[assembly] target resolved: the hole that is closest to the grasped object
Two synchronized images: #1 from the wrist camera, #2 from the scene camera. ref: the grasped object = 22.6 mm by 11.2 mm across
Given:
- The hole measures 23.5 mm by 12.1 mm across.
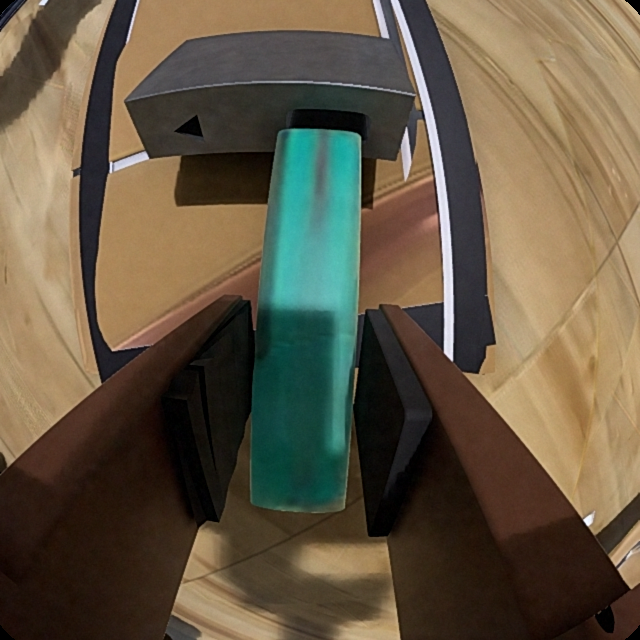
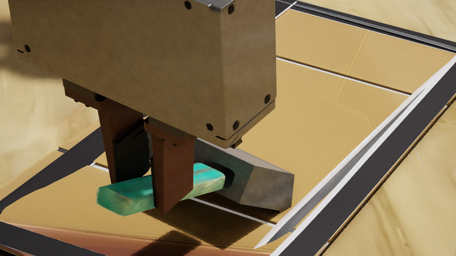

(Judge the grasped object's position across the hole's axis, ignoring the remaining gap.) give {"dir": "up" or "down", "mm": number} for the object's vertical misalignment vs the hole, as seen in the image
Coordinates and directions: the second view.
{"dir": "down", "mm": 1.6}
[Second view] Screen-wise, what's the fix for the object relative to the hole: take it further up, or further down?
Take it further up on the screen.
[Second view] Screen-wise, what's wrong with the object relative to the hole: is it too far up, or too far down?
It's too far down on the screen.
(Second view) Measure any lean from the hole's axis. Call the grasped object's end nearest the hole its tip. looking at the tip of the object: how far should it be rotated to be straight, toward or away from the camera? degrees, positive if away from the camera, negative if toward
+3°
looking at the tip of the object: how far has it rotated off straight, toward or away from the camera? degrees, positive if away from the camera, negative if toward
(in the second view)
-3°
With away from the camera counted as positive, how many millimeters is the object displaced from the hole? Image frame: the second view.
2.6 mm
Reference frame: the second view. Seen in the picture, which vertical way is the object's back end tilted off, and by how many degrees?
Down, 15°
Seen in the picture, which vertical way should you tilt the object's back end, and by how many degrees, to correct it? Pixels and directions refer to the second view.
Up, 15°
